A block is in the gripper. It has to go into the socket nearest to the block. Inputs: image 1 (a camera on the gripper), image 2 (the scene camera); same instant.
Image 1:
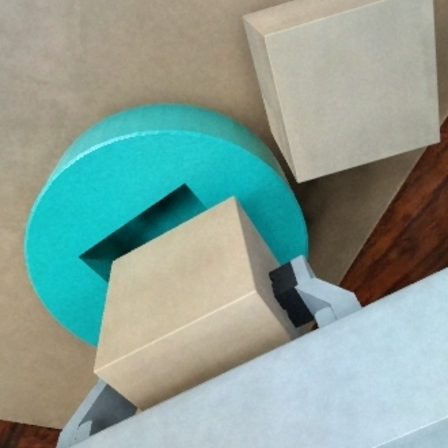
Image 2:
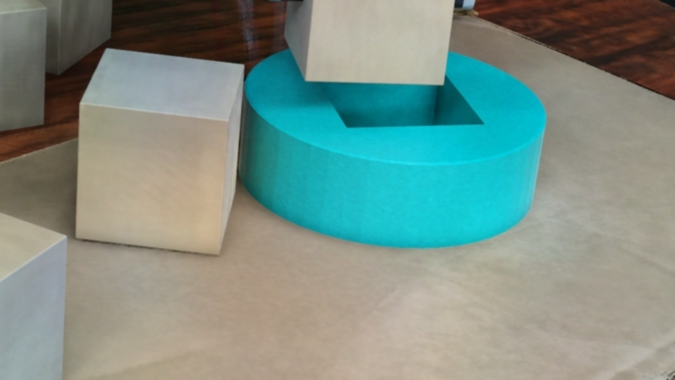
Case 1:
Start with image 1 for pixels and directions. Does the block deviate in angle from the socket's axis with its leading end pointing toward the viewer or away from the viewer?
toward

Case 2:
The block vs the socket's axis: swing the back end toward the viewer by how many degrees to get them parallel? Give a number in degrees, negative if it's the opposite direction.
+3.3

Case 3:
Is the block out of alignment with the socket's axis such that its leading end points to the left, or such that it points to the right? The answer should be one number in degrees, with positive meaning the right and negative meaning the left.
-1.4

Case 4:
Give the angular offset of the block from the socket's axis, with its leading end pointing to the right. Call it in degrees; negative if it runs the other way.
-1.4

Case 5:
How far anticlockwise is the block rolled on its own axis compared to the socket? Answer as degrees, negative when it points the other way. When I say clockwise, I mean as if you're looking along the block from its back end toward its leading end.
-5.4

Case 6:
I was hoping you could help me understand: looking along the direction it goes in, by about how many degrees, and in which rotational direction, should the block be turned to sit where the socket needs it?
5.4° counterclockwise

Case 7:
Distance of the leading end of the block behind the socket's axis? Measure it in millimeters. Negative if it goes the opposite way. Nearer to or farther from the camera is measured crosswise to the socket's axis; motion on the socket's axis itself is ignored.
-4.8

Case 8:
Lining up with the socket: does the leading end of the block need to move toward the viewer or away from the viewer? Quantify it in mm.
away, 4.8 mm

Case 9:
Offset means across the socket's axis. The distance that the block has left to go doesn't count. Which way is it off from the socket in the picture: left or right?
Right

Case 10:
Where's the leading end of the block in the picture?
(207, 273)

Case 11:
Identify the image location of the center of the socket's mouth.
(172, 263)

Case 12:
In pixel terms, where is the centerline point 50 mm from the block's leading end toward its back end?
(217, 361)

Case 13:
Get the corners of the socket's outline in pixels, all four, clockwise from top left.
(77, 256), (184, 182), (260, 270), (162, 331)

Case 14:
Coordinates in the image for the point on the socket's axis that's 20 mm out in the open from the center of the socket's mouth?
(171, 289)

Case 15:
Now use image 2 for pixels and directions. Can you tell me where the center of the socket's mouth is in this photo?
(395, 96)

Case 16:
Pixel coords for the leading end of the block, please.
(361, 60)

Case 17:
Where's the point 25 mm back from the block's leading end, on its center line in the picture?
(367, 6)

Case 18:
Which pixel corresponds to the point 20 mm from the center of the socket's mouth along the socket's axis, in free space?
(401, 54)

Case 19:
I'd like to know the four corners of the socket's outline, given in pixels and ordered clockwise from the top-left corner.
(310, 70), (440, 68), (485, 124), (346, 127)

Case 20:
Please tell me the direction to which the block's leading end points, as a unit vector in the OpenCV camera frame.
[-0.10, 0.92, 0.39]

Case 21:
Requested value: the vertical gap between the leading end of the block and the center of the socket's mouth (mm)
15.0 mm

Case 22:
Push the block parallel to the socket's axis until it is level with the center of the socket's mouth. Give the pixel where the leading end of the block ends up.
(358, 92)

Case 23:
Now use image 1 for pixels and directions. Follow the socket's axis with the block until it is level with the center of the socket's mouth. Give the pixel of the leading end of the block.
(205, 254)

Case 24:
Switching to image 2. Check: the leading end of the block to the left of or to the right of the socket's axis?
left

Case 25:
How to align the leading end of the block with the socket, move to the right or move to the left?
right
